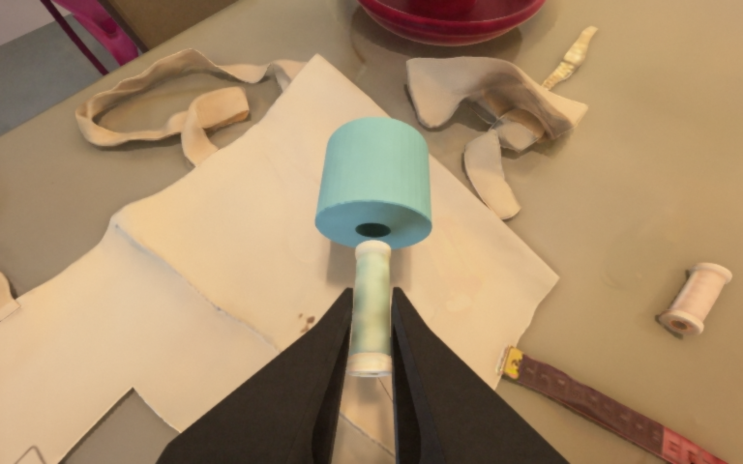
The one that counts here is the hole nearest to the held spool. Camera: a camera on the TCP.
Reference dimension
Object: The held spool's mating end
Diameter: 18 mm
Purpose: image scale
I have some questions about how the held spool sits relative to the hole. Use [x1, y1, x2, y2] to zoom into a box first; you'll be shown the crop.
[260, 170, 480, 390]
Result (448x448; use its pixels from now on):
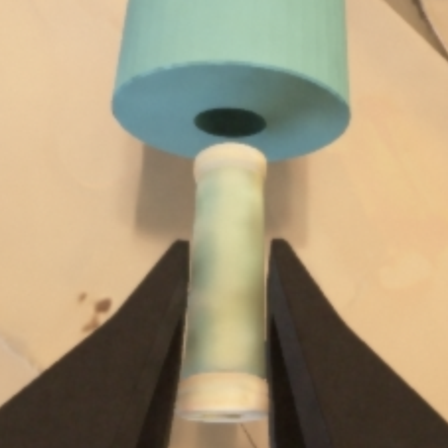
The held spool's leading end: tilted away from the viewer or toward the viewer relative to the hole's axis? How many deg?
Away, 12 deg
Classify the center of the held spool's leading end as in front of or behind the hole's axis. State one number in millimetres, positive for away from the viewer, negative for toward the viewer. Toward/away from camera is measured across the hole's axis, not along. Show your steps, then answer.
Leading end at (230, 160), hole at (230, 123)
Gap along the axis ≈ 10.3 mm
Pushed straight in, it lands at (232, 123)
Its miss has a component of 0.5 px toward the viewer
Scale that way ≈ 1.57 px/mm
Offset = 0.5 / 1.57 = 0.3 mm
=> -0.3
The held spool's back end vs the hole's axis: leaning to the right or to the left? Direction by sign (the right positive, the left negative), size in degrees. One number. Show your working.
Leading end at (230, 160)
50 mm back along its center line: (224, 377)
If it were straight, that would be at (218, 380)
The difference has a component of 5.4 px to the right
At about 4.88 px/mm, that's 5.4 / 4.88 = 1.1 mm
Its back end leans asin(1.1 / 50) = 1° that way, so its leading end points to the left
=> 1
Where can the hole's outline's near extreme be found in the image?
(230, 107)
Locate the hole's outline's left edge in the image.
(193, 121)
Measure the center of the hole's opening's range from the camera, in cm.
13.4 cm
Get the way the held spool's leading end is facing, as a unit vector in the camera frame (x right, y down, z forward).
[0.03, -0.81, 0.58]
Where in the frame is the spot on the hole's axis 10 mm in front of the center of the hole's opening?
(228, 159)
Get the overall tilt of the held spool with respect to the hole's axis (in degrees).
12 deg
